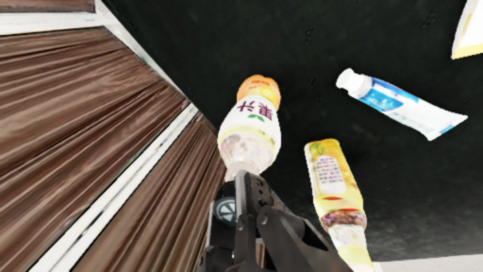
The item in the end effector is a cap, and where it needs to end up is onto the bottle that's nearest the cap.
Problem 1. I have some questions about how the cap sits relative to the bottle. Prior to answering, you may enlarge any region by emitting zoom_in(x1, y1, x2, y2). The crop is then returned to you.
zoom_in(180, 140, 280, 240)
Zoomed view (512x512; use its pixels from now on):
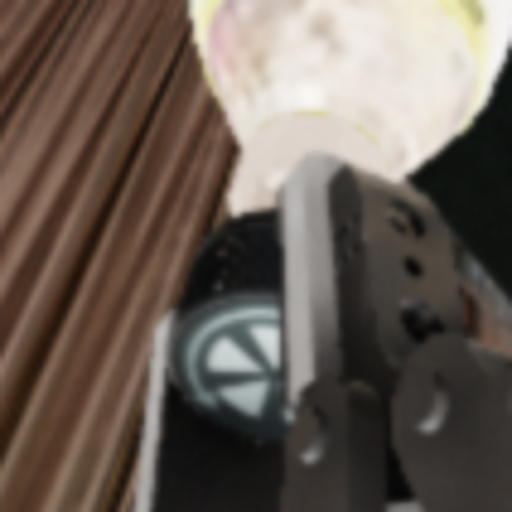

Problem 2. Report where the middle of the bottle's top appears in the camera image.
(304, 223)

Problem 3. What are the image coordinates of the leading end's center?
(292, 288)

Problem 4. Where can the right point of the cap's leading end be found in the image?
(394, 312)

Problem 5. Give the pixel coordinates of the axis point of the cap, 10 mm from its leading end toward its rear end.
(281, 340)

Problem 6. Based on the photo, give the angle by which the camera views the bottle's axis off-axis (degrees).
51.2°

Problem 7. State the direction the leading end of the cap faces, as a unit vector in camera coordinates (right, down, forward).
[0.14, -0.45, 0.88]

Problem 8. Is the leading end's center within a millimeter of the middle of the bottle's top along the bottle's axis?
No

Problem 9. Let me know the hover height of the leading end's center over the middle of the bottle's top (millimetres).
10.5 mm

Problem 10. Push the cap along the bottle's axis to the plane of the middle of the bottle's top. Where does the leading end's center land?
(305, 233)

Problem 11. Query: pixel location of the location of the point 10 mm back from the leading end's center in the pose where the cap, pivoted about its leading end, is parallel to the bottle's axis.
(279, 346)

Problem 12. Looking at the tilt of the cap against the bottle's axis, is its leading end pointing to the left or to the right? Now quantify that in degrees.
Left, 0.2°

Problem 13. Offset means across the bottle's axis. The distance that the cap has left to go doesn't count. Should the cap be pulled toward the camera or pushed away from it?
pulled

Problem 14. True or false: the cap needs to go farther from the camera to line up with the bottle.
False

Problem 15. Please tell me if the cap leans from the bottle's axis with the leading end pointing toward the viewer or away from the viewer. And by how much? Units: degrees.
Away, 8.4°

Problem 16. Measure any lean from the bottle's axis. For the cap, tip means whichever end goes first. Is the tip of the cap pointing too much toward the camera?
No

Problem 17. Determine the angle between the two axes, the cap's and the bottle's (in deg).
8.5°
